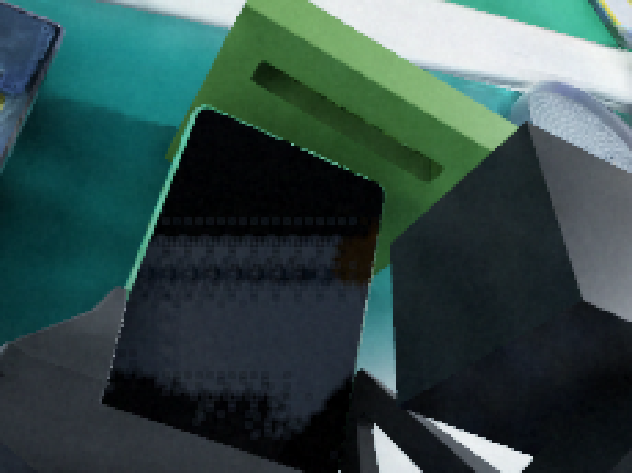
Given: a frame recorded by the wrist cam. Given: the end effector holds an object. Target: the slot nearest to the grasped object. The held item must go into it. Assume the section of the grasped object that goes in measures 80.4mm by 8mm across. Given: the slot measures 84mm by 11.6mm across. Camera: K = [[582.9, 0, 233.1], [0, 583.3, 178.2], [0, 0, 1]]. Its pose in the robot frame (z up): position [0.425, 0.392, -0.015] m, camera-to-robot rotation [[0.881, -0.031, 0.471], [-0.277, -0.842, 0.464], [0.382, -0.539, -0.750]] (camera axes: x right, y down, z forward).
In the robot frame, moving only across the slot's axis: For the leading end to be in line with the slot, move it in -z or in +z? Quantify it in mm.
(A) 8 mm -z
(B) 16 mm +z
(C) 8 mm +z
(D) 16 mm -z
C

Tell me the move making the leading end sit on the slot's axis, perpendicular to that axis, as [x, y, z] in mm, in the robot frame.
[12.3, -9.5, 7.5]

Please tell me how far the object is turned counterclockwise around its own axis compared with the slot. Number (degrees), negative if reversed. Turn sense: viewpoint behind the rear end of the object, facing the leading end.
-1

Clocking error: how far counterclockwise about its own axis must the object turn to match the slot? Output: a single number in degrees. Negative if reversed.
1

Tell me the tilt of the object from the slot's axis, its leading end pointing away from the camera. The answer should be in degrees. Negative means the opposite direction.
-14

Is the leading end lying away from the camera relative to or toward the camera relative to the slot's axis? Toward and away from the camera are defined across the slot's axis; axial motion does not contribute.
away

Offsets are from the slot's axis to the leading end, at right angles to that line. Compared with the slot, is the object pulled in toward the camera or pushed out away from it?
Pushed out

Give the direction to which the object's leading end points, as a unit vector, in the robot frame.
[0.48, 0.85, 0.21]
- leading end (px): [292, 147]
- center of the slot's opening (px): [347, 124]
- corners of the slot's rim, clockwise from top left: [261, 59], [447, 168], [428, 184], [249, 79]
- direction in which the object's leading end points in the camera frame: [0.27, -0.85, 0.46]
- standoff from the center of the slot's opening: 19 mm
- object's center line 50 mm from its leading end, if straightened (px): [253, 249]
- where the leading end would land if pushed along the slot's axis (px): [304, 116]
